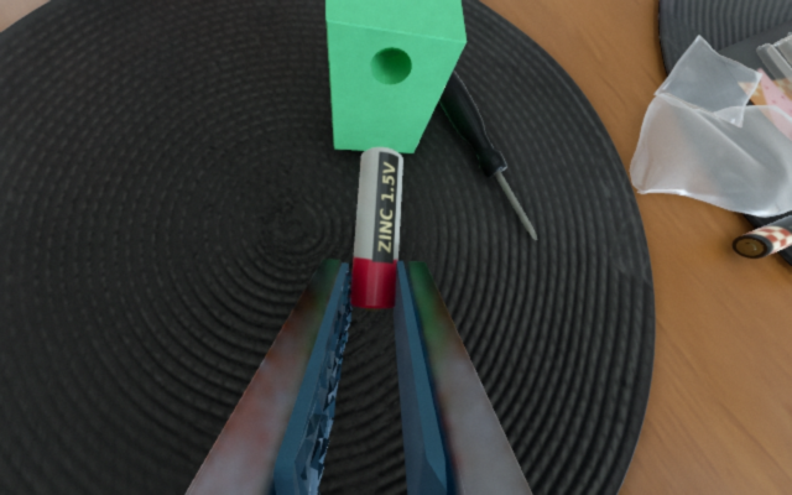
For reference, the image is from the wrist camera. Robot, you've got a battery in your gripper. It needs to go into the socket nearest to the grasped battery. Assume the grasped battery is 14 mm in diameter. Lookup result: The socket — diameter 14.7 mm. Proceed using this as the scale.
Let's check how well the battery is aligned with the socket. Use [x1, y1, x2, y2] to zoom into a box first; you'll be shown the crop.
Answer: [260, 0, 590, 330]
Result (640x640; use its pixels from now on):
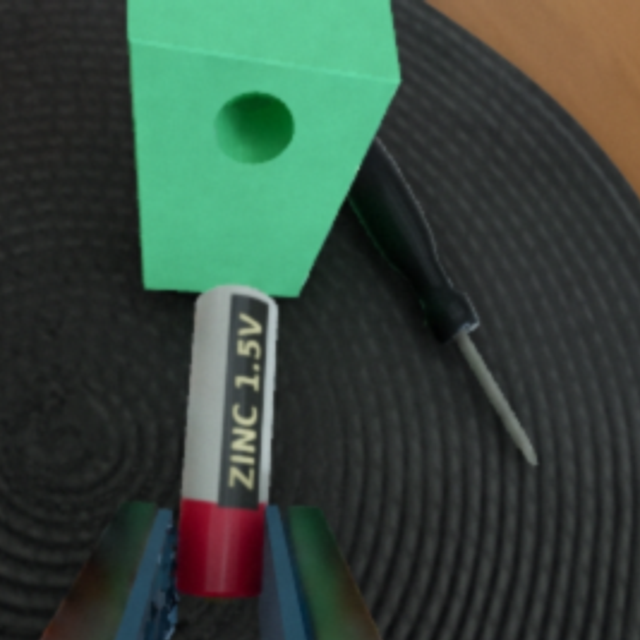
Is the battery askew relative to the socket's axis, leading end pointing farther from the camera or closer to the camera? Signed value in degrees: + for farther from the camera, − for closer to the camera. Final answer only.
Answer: -2
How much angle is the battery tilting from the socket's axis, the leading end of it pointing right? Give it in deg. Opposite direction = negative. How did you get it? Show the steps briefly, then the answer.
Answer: Leading end at (237, 302)
50 mm back along its center line: (218, 597)
If it were straight, that would be at (254, 597)
The difference has a component of 36.8 px left
At about 6.41 px/mm, that's 36.8 / 6.41 = 5.7 mm
Its rear end leans asin(5.7 / 50) = 7° that way, so its leading end points right
=> 7
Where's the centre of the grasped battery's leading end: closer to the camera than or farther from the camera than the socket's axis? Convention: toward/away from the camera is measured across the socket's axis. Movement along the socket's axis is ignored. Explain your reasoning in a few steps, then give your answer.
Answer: Leading end at (237, 302), socket at (253, 130)
Gap along the axis ≈ 33.1 mm
Pushed straight in, it lands at (227, 140)
Its miss has a component of 8.1 px farther from the camera
Scale that way ≈ 4.75 px/mm
Offset = 8.1 / 4.75 = 1.7 mm
=> Farther
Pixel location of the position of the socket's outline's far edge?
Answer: (255, 164)
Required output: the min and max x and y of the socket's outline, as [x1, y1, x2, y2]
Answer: [213, 91, 294, 164]
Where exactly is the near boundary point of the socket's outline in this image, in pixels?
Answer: (252, 91)
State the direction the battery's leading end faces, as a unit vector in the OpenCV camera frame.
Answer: [0.05, -0.99, 0.16]
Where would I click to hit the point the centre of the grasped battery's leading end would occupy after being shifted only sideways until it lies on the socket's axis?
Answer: (265, 295)
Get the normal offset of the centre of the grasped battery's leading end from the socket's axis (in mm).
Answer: 5.3 mm
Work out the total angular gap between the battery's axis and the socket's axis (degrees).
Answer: 7°
